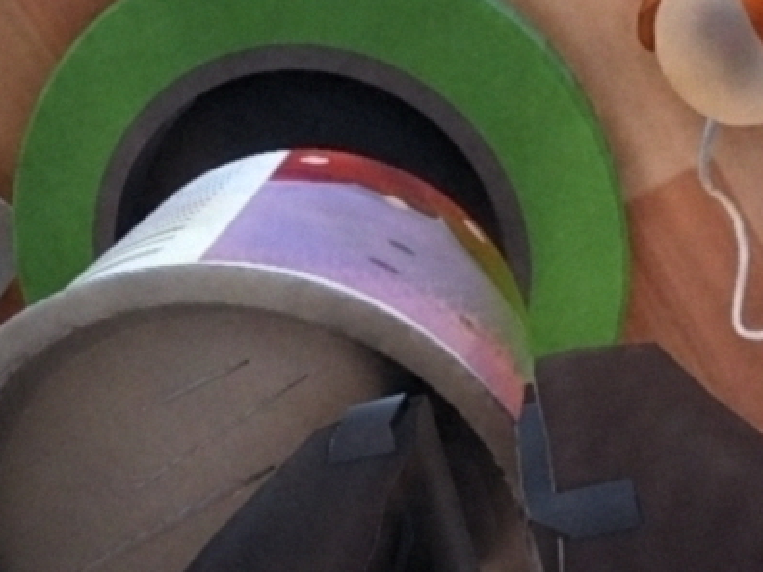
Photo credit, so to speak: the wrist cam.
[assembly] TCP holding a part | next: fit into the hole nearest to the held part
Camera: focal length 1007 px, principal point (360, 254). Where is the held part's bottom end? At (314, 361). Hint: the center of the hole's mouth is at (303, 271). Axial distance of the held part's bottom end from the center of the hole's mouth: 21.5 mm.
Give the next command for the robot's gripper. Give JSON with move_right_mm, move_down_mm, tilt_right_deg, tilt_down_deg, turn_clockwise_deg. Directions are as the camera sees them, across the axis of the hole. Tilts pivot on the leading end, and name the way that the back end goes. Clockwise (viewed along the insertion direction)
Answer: {"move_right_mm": -6.7, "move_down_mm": -5.8, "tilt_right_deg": -5, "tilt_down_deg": 1, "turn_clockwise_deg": 0}

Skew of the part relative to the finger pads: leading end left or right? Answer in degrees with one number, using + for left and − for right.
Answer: 1

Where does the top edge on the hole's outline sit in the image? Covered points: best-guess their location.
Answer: (299, 69)

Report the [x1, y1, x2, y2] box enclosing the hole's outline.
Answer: [114, 69, 506, 449]

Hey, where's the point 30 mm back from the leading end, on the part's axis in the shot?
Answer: (275, 465)

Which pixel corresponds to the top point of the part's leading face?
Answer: (311, 149)

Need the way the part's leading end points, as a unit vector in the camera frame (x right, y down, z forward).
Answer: [0.11, -0.30, 0.95]

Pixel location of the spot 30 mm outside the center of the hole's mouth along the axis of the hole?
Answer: (251, 345)

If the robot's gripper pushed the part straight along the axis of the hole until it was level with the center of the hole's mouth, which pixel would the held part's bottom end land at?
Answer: (343, 307)

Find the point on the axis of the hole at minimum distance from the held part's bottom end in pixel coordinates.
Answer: (268, 321)

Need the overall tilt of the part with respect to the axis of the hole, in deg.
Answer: 5 deg

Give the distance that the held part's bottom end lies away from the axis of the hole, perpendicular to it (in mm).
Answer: 8.9 mm
